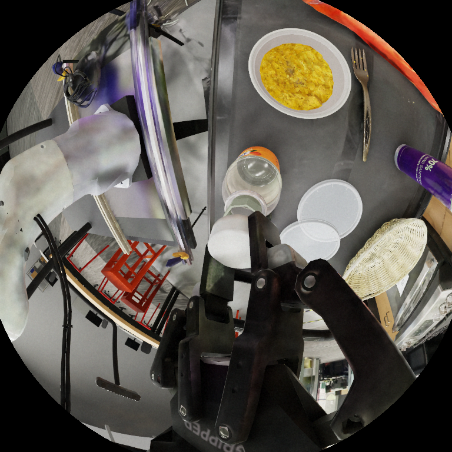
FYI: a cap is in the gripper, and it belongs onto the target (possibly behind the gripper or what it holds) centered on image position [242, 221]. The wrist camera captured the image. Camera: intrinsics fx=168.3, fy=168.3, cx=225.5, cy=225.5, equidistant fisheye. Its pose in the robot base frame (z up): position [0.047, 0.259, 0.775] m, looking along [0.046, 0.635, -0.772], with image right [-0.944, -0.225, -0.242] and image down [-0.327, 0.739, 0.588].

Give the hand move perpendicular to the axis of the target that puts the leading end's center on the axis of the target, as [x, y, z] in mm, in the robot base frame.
[0.3, 3.3, 0.0]
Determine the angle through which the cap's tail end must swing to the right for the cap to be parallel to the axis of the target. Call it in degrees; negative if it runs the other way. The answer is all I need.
-4
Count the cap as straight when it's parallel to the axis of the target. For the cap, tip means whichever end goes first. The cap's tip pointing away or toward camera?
toward
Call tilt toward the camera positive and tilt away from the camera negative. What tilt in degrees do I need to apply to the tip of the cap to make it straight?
-4°
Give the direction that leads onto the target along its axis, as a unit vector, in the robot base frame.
[0.00, 0.00, -1.00]
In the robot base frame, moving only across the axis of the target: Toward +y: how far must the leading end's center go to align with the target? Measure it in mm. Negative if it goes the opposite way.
3.3
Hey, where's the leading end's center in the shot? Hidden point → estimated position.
[238, 235]
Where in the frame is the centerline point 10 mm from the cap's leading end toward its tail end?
[236, 247]
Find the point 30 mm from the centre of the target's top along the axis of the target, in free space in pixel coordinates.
[233, 249]
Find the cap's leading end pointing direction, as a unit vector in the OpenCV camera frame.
[0.18, -0.65, 0.74]
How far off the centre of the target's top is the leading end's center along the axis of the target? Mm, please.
20.3 mm
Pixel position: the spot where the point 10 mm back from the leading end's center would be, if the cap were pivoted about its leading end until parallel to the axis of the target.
[235, 246]
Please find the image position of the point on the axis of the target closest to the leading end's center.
[237, 239]
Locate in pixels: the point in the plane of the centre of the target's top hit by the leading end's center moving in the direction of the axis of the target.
[244, 218]
